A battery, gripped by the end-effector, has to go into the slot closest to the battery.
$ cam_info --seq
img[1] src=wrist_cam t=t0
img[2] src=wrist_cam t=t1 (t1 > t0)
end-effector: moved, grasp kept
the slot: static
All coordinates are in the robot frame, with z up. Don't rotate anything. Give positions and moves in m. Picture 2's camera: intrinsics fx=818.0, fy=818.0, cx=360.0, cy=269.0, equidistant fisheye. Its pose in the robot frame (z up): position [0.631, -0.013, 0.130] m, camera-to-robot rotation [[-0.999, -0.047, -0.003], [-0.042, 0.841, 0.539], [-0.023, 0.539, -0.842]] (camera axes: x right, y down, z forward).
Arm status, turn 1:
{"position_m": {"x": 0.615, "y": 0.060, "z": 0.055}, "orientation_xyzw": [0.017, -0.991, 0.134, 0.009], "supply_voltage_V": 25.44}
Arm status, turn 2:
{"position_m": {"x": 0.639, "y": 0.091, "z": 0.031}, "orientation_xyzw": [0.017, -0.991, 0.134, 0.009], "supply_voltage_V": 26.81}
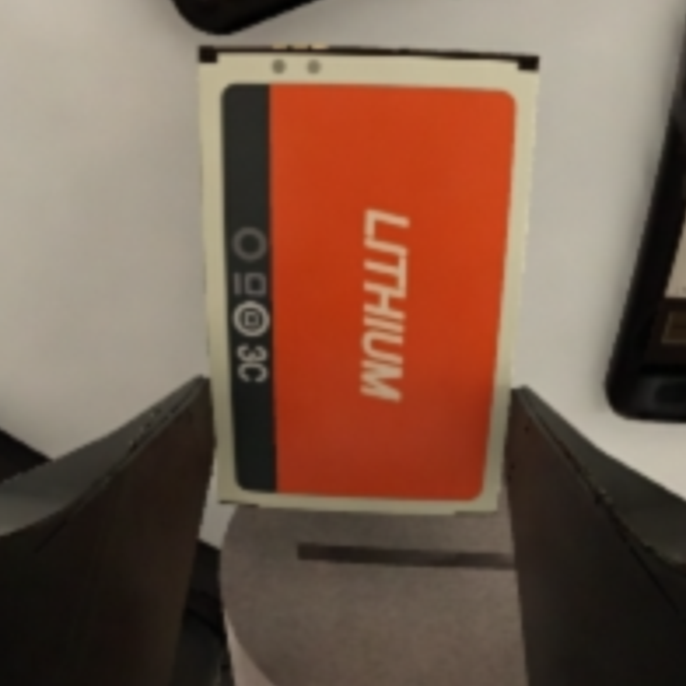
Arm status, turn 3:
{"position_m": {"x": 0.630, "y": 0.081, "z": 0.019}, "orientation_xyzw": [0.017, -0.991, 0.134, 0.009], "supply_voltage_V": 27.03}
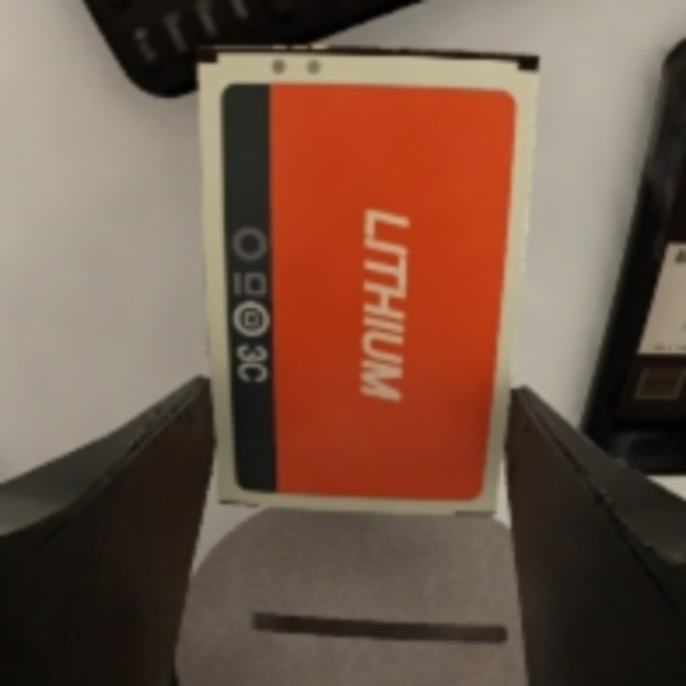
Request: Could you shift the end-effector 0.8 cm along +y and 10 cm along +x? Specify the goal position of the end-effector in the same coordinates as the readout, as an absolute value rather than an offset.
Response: {"x": 0.730, "y": 0.089, "z": 0.019}
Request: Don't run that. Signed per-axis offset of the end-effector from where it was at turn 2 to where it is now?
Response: {"x": -0.009, "y": -0.010, "z": -0.012}
